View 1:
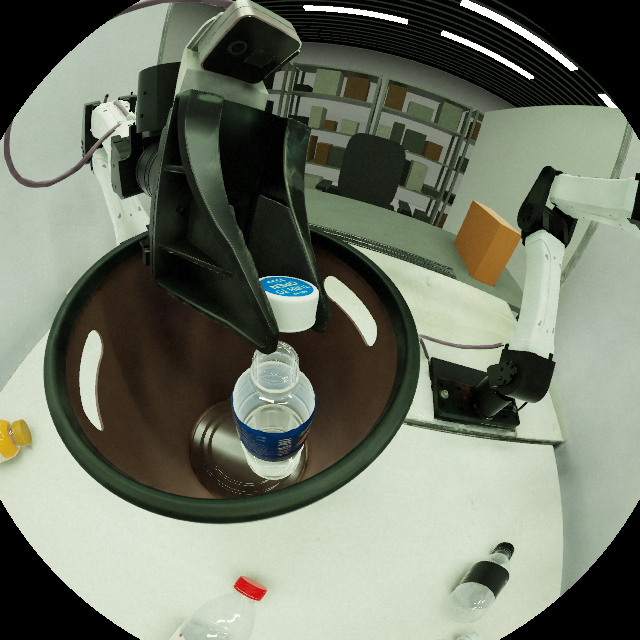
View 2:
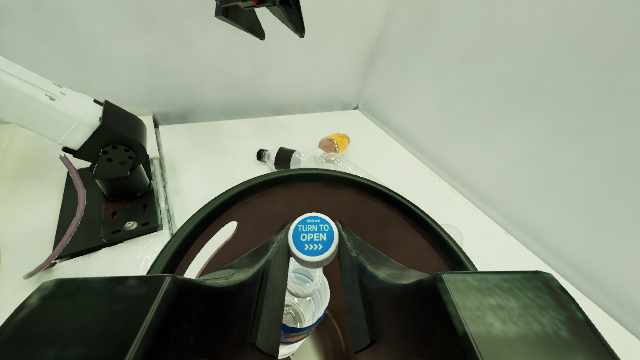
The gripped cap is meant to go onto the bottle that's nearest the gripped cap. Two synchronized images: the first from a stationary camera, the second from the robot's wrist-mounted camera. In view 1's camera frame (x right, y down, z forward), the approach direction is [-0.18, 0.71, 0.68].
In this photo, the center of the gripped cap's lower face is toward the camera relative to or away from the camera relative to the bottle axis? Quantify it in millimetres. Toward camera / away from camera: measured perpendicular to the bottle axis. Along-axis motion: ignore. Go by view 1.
Toward, 1 mm
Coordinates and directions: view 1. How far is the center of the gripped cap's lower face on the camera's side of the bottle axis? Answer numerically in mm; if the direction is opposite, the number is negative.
+1
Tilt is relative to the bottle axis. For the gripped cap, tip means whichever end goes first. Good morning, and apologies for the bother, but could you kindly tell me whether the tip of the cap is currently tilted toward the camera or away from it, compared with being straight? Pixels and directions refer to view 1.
Toward
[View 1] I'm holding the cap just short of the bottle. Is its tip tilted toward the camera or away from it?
Toward the camera.
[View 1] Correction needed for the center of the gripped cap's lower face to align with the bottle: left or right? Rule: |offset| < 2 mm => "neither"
neither
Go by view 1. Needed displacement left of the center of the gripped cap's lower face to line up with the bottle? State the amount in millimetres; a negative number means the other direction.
+1
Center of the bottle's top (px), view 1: (275, 356)
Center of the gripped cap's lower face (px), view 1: (282, 315)
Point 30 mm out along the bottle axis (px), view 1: (278, 318)
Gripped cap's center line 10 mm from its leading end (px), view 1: (284, 295)
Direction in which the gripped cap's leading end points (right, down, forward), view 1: [-0.17, 0.88, 0.44]
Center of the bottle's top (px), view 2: (306, 267)
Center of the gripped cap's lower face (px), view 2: (313, 243)
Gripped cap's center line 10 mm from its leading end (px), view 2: (313, 237)
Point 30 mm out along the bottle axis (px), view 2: (314, 247)
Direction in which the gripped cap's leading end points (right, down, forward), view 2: [0.00, 0.57, 0.82]
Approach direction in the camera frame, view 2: [-0.21, 0.71, 0.67]
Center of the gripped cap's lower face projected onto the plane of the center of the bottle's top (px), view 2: (305, 265)
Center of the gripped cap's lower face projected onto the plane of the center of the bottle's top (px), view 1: (278, 357)
